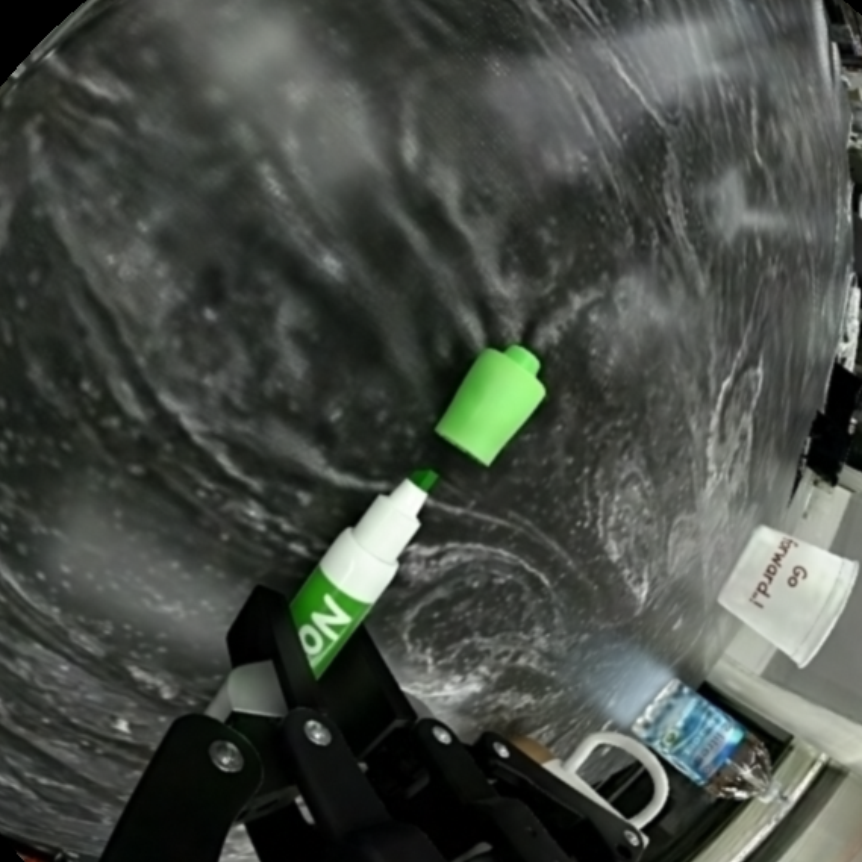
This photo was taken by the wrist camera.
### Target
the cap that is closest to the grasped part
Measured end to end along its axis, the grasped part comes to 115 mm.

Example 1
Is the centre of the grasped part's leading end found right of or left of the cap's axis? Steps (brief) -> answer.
Leading end at (431, 470), cap at (461, 448)
Gap along the axis ≈ 8.3 mm
Pushed straight in, it lands at (451, 441)
Its miss has a component of 11.4 px left
Scale that way ≈ 4.22 px/mm
Offset = 11.4 / 4.22 = 2.7 mm
Answer: Left
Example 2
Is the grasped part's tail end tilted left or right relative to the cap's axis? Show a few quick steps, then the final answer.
Leading end at (431, 470)
50 mm back along its center line: (316, 628)
If it were straight, that would be at (323, 630)
The difference has a component of 6.4 px left
At about 3.93 px/mm, that's 6.4 / 3.93 = 1.6 mm
Its tail end leans asin(1.6 / 50) = 2° that way, so its leading end points right
Answer: Left
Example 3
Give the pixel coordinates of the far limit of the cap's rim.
(460, 449)
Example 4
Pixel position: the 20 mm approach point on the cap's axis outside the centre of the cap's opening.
(413, 516)
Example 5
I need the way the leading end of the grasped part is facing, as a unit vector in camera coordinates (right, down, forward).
[0.59, -0.80, 0.06]
